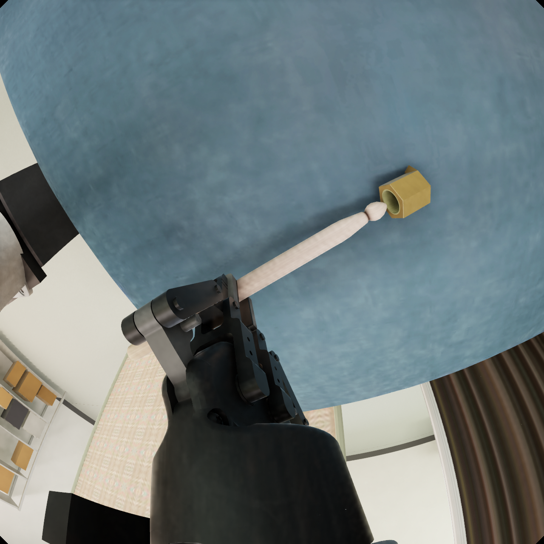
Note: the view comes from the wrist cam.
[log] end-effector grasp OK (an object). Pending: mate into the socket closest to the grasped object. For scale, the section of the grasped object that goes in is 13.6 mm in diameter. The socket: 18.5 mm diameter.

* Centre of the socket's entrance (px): (390, 202)
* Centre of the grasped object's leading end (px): (386, 204)
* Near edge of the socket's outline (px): (396, 198)
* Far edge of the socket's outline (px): (385, 205)
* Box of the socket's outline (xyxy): [382, 190, 399, 213]
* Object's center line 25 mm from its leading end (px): (360, 219)
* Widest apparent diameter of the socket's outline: 25 px
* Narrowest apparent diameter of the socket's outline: 13 px
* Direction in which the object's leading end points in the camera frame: [0.86, -0.51, -0.07]

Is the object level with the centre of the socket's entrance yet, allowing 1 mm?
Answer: Yes
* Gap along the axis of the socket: 0 mm
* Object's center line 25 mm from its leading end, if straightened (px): (361, 218)
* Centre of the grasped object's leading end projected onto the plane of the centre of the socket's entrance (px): (386, 204)

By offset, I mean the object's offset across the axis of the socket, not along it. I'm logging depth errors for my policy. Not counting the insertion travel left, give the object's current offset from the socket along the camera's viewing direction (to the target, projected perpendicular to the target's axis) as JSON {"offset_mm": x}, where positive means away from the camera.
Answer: {"offset_mm": 7}

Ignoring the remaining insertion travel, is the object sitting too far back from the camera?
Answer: Yes.

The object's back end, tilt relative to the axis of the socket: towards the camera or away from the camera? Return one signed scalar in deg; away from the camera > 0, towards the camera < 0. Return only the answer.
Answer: 6

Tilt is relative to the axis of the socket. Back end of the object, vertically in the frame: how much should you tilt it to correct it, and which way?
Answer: 2°, up
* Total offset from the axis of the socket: 7 mm
